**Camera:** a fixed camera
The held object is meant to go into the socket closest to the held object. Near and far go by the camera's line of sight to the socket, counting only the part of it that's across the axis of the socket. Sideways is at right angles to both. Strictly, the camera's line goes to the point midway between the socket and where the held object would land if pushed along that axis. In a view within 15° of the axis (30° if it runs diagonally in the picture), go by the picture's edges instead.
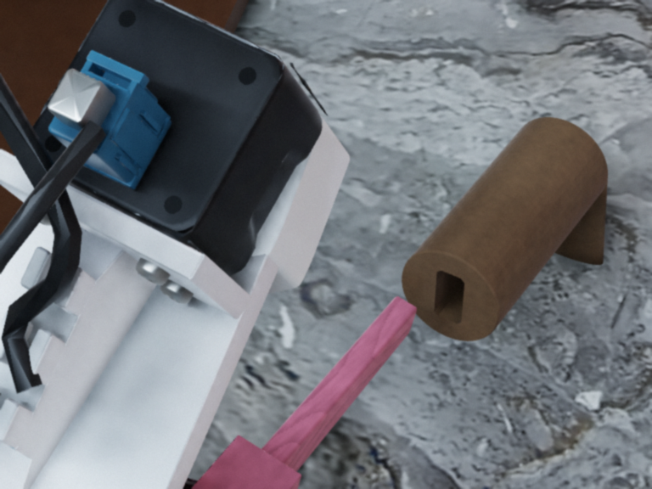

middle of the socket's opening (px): (449, 297)
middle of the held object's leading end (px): (403, 313)
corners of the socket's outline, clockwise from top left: (437, 268), (464, 280), (460, 325), (433, 314)
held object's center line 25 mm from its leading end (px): (348, 379)
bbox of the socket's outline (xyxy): [433, 268, 464, 325]
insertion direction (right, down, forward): [0.52, -0.56, 0.64]
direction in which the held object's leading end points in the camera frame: [0.52, -0.56, 0.64]
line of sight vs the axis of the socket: 49°
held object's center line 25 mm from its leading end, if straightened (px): (348, 379)
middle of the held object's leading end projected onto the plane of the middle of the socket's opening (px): (422, 291)

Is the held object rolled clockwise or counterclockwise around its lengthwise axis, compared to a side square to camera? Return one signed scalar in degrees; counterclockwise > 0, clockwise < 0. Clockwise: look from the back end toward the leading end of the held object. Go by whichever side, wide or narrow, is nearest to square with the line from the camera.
14

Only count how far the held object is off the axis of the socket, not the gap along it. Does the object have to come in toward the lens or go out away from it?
in

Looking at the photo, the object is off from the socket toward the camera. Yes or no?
No

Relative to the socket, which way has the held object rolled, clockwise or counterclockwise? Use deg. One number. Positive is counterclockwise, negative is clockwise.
-12

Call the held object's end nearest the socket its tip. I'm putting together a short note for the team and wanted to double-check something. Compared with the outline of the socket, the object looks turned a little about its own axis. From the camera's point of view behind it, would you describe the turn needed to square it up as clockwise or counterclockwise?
Counterclockwise
